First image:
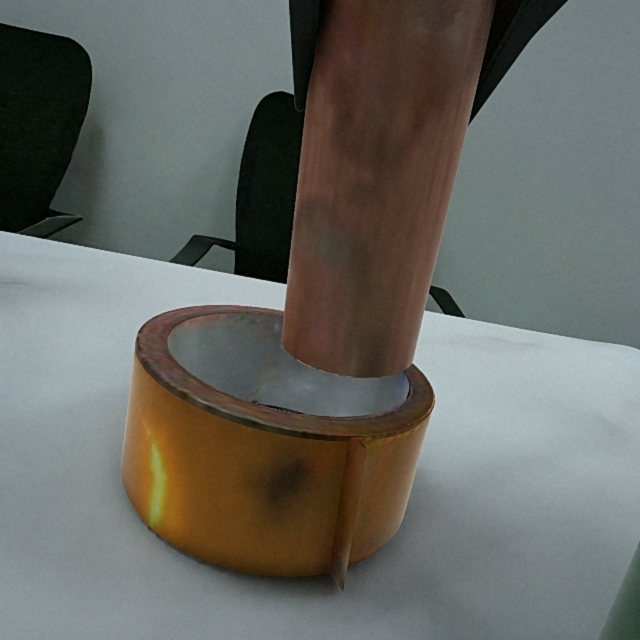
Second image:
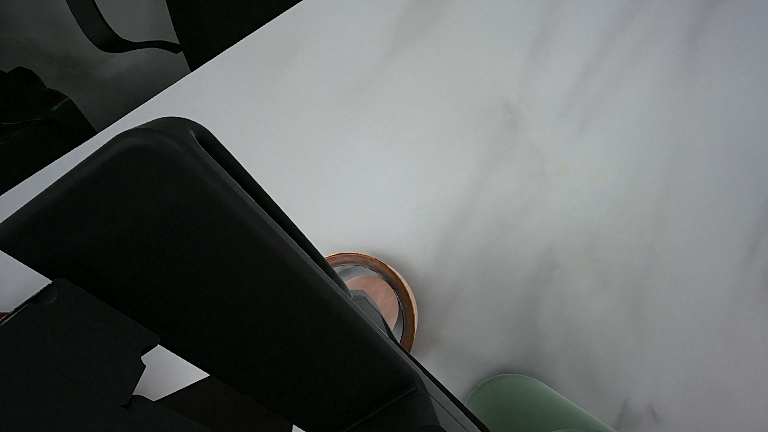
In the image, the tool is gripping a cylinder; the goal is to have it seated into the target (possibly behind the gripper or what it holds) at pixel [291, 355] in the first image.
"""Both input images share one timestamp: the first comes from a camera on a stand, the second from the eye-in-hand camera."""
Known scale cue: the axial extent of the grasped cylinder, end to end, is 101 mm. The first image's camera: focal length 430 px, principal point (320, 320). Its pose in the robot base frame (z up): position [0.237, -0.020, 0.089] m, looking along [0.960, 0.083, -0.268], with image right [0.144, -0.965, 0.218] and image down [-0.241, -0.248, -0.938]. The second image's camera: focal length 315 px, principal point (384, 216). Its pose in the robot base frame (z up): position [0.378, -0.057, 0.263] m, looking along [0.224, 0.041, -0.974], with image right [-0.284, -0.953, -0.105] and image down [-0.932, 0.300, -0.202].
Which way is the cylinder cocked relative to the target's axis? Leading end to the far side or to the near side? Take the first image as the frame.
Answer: Far side
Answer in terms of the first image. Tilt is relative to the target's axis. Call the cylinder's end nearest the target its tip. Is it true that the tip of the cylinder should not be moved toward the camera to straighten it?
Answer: No
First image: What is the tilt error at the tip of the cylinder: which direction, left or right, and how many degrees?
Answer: Right, 5°
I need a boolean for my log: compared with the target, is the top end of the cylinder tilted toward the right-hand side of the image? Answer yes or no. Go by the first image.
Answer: no
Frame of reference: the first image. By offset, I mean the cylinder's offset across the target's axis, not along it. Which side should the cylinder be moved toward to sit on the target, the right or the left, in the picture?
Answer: left
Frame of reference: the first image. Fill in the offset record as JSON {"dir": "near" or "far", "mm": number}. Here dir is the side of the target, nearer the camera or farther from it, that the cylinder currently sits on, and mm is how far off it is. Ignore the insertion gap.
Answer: {"dir": "far", "mm": 4.6}
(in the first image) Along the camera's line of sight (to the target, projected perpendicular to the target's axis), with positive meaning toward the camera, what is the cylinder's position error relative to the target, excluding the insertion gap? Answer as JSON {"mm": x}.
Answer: {"mm": -4.6}
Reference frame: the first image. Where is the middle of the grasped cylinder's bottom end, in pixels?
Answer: (347, 346)
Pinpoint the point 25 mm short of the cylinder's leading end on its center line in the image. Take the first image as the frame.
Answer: (358, 273)
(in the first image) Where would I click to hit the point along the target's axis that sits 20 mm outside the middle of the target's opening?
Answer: (304, 295)
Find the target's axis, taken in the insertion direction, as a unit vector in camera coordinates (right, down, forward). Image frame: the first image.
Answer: [-0.22, 0.94, 0.27]
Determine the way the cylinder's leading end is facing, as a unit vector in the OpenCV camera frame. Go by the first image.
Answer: [-0.12, 0.93, 0.36]
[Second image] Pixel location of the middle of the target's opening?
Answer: (347, 321)
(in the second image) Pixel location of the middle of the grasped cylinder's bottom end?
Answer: (366, 307)
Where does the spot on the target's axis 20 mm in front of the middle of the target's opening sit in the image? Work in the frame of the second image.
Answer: (340, 325)
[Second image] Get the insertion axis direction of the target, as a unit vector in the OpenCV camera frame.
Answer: [0.11, 0.20, 0.97]
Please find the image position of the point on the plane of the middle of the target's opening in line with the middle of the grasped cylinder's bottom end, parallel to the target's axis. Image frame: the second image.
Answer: (368, 306)
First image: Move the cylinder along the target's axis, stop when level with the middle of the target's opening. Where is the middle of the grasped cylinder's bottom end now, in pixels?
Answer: (343, 362)
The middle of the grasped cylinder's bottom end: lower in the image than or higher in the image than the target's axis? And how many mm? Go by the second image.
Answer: 10.2 mm higher
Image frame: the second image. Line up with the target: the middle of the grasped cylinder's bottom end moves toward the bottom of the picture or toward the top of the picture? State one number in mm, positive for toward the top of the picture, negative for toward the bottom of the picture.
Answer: -10.2
